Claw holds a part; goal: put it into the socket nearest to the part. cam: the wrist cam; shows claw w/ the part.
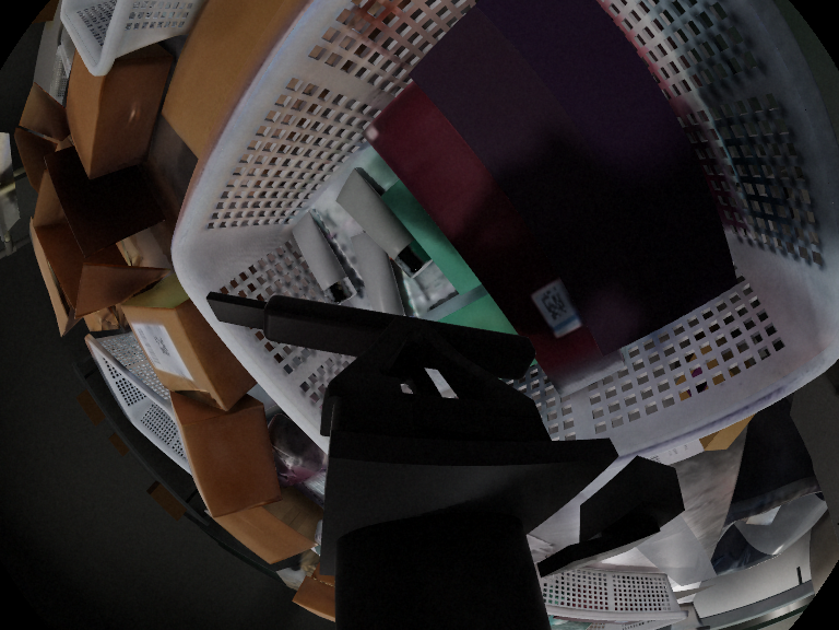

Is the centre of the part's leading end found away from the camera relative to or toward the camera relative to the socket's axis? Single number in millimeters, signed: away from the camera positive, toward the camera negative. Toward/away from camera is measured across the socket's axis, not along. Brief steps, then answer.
Leading end at [527, 359], socket at [698, 381]
Gap along the axis ≈ 154.1 mm
Pushed straight in, it lands at [708, 382]
Its miss has a component of 10.4 px toward the camera
Scale that way ≈ 0.87 px/mm
Offset = 10.4 / 0.87 = 12.0 mm
Final answer: -12.0
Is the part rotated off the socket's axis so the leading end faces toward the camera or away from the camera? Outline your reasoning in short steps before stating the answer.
If it were straight, the part would be seen about 72° from end-on
It's seen about 57° from end-on
Its back end leans 72 - 57 = 15° toward the camera, so its leading end points away from the camera
Final answer: Away
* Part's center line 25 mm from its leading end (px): [489, 353]
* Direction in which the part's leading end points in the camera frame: [0.96, 0.17, 0.23]
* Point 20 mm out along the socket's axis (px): [682, 379]
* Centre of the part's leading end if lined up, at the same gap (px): [521, 358]
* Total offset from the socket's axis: 11.9 mm
